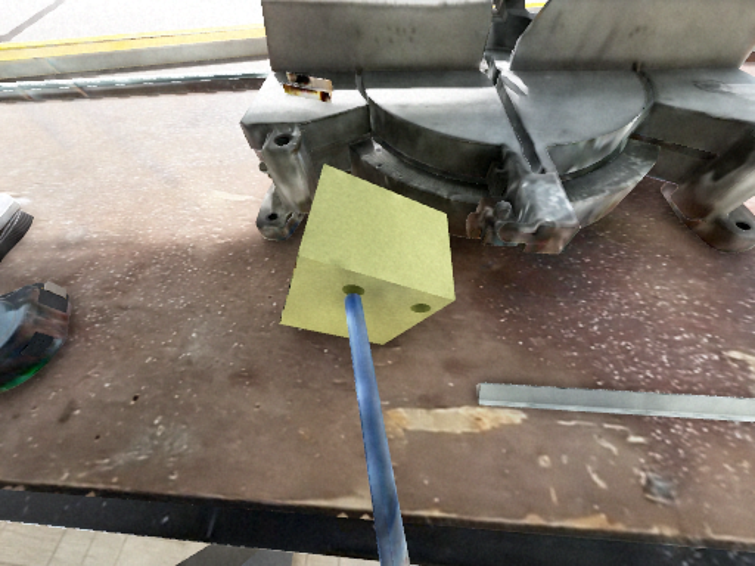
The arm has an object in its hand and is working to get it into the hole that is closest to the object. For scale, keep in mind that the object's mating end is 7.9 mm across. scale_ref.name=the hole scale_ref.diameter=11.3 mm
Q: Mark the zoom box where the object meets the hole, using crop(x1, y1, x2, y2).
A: crop(270, 220, 420, 370)
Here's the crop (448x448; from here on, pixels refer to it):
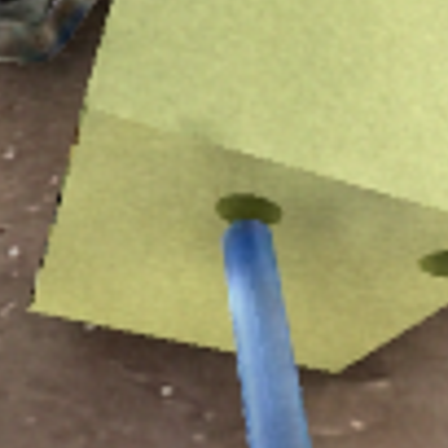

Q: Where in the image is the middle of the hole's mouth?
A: (249,211)

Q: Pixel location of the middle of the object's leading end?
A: (245,229)

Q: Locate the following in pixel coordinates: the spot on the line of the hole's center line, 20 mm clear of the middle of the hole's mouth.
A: (233,326)

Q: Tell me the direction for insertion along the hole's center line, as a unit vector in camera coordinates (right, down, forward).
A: [0.07, -0.85, 0.51]

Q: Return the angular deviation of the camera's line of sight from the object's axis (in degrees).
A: 56°

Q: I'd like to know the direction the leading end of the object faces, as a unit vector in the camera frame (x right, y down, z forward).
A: [-0.19, -0.79, 0.58]

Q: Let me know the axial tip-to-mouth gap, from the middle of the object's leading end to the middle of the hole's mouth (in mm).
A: 5 mm

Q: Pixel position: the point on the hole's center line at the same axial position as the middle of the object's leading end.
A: (245,237)

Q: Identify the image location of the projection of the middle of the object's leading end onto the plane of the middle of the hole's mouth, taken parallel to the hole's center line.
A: (248,203)

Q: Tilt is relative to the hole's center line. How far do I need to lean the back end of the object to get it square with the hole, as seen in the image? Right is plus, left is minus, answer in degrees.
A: -14°

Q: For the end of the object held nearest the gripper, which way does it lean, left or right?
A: right

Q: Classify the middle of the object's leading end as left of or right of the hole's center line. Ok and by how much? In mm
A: 0 mm

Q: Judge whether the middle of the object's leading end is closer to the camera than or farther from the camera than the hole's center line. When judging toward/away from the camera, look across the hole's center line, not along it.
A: closer

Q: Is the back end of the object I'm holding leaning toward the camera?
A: Yes.

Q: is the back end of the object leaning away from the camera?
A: no
